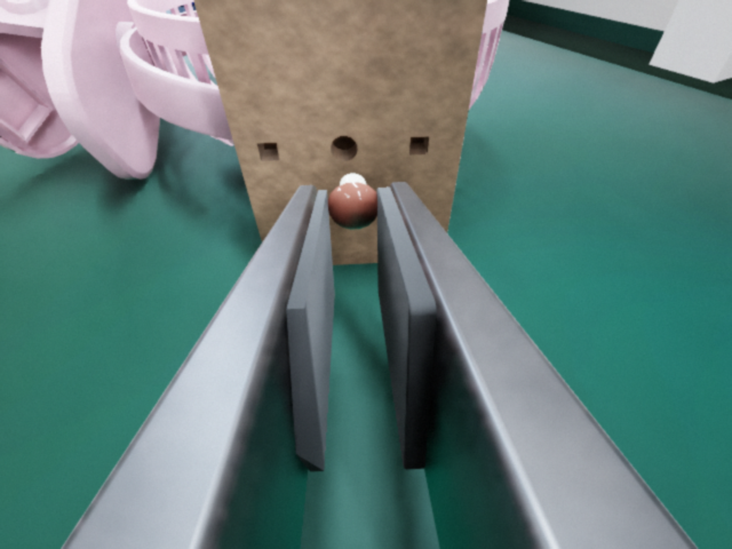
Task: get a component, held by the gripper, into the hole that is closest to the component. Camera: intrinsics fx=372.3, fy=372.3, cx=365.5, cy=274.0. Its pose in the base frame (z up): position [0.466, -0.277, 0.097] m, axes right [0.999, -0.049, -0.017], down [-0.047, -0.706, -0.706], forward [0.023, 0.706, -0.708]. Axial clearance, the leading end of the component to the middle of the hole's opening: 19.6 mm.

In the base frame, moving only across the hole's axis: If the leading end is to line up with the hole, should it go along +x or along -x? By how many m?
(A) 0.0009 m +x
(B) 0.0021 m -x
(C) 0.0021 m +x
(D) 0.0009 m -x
B
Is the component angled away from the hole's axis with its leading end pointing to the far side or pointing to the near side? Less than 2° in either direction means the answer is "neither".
neither
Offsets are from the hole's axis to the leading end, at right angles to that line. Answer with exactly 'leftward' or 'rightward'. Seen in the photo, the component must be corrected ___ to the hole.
leftward
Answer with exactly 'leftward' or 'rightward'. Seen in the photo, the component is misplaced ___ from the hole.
rightward
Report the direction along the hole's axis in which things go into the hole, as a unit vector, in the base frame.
[0.00, 1.00, 0.00]
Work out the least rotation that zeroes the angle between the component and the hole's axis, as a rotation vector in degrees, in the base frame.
[1, 0, 0]
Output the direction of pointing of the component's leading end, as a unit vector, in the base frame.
[0.00, 1.00, -0.01]
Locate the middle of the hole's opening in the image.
(344,149)
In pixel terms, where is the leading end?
(352,185)
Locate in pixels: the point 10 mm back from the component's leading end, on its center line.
(353,208)
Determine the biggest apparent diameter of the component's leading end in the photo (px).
27 px
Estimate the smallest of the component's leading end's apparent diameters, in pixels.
23 px
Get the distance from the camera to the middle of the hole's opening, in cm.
11.4 cm
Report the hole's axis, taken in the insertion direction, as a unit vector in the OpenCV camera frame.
[-0.05, -0.71, 0.71]
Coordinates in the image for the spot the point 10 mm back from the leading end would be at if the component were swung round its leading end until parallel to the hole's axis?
(354,208)
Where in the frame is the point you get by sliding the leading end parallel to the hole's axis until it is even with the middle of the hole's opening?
(351,149)
